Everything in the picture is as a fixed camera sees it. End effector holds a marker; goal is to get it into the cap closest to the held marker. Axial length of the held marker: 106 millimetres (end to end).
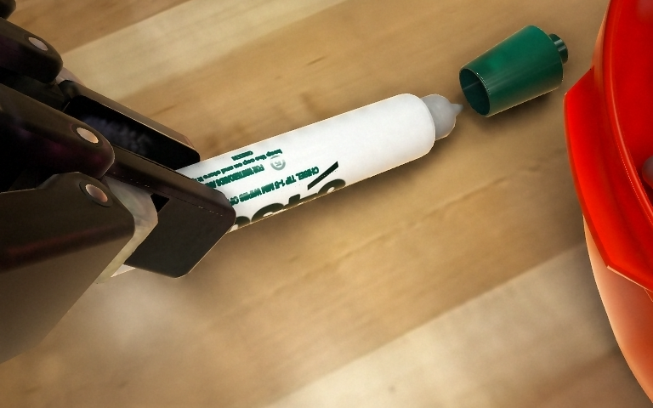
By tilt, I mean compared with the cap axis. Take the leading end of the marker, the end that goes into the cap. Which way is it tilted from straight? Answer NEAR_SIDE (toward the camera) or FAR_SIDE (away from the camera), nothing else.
FAR_SIDE
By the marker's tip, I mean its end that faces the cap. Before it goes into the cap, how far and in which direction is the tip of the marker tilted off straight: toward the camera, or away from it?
13° away from the camera
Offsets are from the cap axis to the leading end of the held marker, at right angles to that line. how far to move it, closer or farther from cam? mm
closer, 1.4 mm
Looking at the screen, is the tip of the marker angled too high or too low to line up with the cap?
Too low
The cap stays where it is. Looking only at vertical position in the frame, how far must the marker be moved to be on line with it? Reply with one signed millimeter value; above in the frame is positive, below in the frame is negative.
+2.0 mm
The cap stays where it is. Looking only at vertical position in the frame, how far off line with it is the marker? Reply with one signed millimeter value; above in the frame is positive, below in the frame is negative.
-2.0 mm
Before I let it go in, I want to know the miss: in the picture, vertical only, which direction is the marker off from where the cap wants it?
Down
